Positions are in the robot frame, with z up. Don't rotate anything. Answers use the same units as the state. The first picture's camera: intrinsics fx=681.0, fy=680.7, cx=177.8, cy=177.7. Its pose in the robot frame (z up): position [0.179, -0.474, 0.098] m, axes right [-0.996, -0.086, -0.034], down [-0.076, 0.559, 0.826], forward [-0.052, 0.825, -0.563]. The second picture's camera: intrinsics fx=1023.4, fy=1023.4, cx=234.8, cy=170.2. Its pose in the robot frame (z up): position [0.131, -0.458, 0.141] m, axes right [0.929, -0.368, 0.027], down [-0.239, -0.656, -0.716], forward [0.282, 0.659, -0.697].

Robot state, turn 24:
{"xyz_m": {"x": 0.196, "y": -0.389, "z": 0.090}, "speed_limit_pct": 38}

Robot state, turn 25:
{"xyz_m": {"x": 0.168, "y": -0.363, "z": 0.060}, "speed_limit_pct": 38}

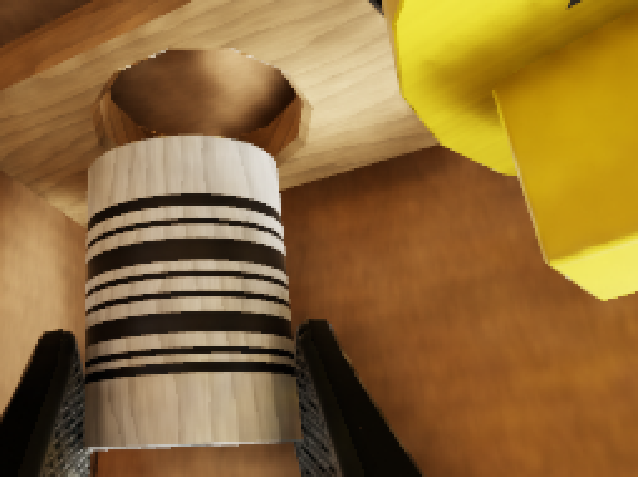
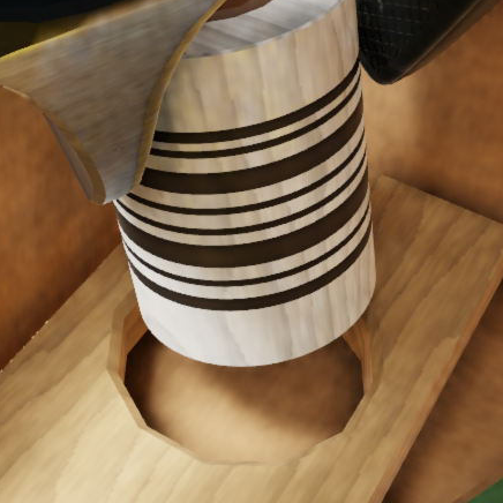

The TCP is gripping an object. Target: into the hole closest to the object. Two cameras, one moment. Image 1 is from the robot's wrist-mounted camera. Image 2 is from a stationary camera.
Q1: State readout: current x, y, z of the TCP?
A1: {"x": 0.168, "y": -0.363, "z": 0.060}
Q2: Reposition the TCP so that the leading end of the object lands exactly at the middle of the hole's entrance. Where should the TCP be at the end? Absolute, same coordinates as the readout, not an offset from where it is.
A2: {"x": 0.165, "y": -0.367, "z": 0.052}
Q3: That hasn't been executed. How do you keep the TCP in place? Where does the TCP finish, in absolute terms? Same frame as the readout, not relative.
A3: {"x": 0.168, "y": -0.363, "z": 0.060}
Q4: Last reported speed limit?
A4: 38%
